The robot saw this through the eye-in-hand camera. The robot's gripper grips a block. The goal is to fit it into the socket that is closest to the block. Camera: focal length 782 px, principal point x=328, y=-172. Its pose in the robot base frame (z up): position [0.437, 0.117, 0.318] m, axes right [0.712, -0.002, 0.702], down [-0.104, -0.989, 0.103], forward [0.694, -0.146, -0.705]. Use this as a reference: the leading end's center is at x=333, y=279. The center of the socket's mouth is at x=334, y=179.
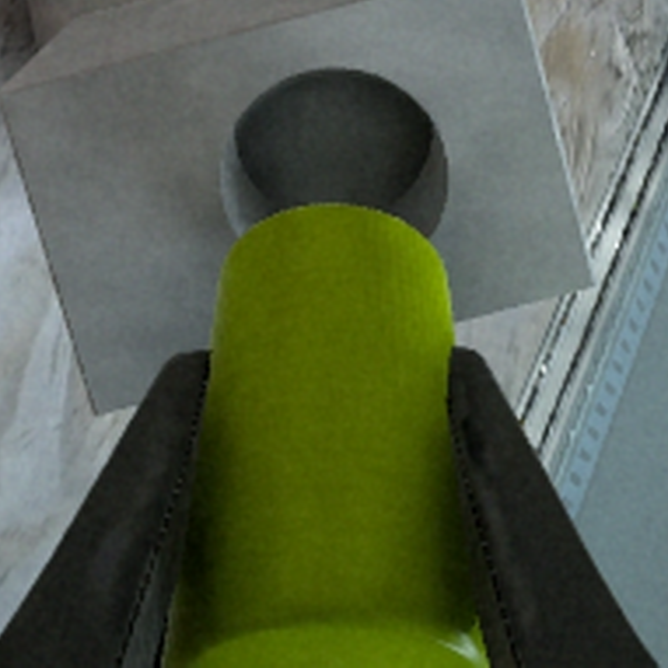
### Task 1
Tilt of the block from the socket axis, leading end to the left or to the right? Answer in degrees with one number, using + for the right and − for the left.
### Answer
1.3
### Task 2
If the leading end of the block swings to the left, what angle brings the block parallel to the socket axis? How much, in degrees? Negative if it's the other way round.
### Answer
1.3
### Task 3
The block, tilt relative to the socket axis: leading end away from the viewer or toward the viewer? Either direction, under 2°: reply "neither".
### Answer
toward
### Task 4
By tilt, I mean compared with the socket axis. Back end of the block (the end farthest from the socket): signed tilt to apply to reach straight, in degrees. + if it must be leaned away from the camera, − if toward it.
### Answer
-20.4°
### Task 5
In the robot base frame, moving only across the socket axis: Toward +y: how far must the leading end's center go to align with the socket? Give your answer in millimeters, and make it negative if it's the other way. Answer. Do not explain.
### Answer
7
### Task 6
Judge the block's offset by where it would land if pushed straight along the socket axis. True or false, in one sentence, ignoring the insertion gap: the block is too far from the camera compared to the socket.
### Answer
True, it is too far from the camera.
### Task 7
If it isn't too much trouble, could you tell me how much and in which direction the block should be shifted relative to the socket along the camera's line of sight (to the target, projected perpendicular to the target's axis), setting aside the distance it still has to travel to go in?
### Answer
7 mm toward the camera
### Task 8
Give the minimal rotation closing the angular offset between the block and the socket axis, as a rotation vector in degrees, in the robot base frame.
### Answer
[-15, 1, -14]
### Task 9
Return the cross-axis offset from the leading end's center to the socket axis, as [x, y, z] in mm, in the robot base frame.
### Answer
[0.7, 7.1, -0.2]
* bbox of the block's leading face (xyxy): [220, 198, 445, 350]
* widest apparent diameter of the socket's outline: 228 px
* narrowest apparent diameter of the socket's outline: 219 px
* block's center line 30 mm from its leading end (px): x=331, y=587
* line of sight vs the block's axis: 54.2°
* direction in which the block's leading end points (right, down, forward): [0.01, -0.41, 0.91]
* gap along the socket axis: 11 mm
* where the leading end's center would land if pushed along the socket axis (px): x=332, y=228
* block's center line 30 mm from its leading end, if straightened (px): x=336, y=498
